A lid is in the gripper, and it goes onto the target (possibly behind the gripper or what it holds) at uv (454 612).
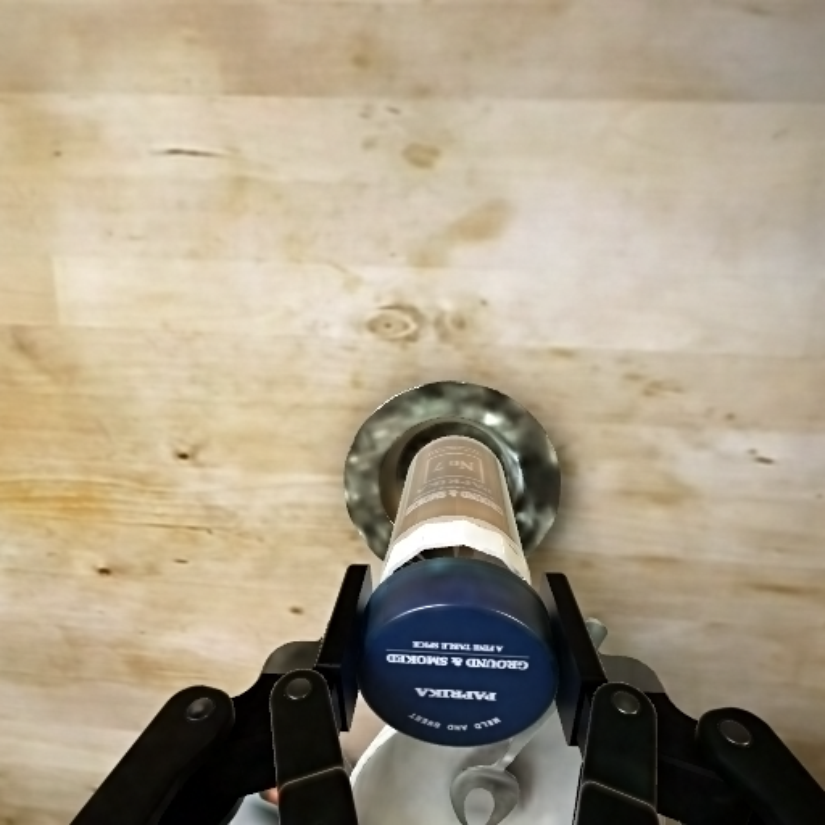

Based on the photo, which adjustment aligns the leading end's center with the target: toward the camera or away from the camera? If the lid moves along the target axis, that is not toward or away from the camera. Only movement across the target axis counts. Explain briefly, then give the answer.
Leading end at (455, 631), target at (454, 612)
Gap along the axis ≈ 6.2 mm
Pushed straight on, it lands at (455, 617)
Its miss has a component of 5.4 px away from the camera
Scale that way ≈ 3.06 px/mm
Offset = 5.4 / 3.06 = 1.8 mm
Answer: toward
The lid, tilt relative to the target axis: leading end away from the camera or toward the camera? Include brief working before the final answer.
If it were straight, the lid would be seen about 37° from end-on
It's seen about 47° from end-on
Its rear end leans 47 - 37 = 10° away from the camera, so its leading end points toward the camera
Answer: toward
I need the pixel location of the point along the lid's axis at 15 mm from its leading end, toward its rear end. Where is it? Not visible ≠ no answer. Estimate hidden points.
(455, 678)
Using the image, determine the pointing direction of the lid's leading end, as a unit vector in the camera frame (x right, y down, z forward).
[0.07, -0.40, 0.91]
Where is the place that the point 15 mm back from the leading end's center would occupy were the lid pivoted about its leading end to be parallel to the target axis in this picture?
(455, 670)
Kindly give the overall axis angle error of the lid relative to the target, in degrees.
10 deg
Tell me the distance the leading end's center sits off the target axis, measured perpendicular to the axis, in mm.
1.8 mm
